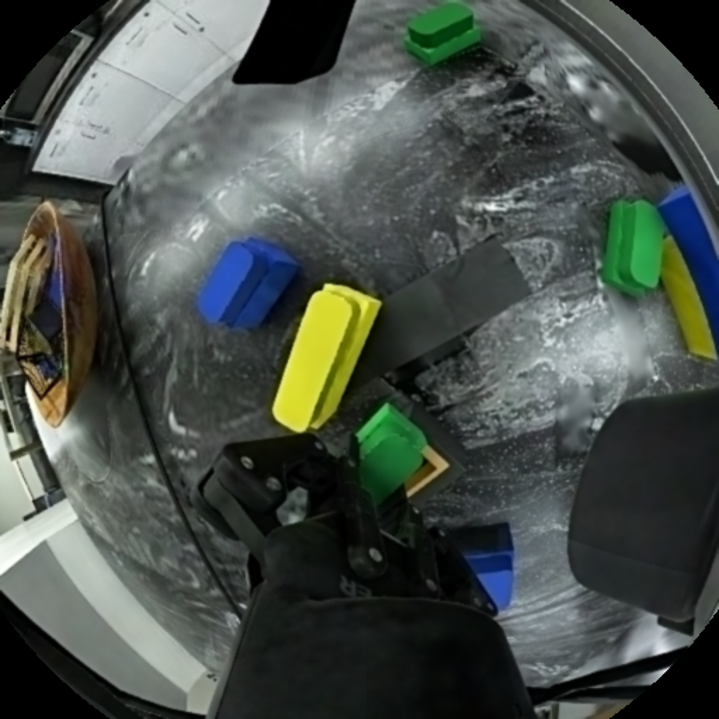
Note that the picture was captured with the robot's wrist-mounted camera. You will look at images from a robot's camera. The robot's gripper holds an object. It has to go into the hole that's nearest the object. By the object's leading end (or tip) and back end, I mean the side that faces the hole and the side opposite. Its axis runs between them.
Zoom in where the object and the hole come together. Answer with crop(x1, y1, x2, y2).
crop(200, 260, 510, 570)
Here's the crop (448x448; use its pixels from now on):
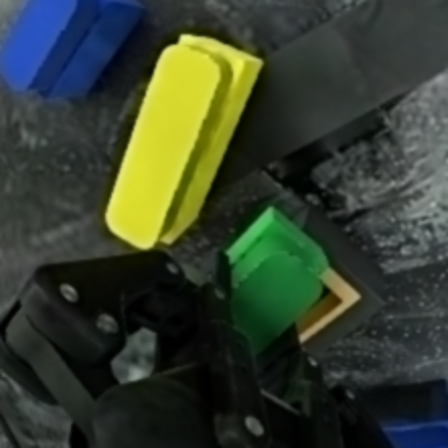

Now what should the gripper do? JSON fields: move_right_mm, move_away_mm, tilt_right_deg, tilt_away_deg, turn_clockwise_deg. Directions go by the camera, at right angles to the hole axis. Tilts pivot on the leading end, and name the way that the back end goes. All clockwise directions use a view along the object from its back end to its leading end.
{"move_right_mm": 17.8, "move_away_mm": 22.1, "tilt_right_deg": -14, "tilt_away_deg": 6, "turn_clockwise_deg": 0}
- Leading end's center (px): (248, 276)
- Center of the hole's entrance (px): (272, 318)
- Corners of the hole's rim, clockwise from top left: (208, 330), (294, 256), (343, 301), (253, 368)
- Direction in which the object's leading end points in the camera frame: [0.01, -0.16, 0.99]
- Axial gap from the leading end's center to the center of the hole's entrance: 9.0 mm
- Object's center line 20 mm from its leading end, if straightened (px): (237, 299)
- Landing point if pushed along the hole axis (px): (253, 268)
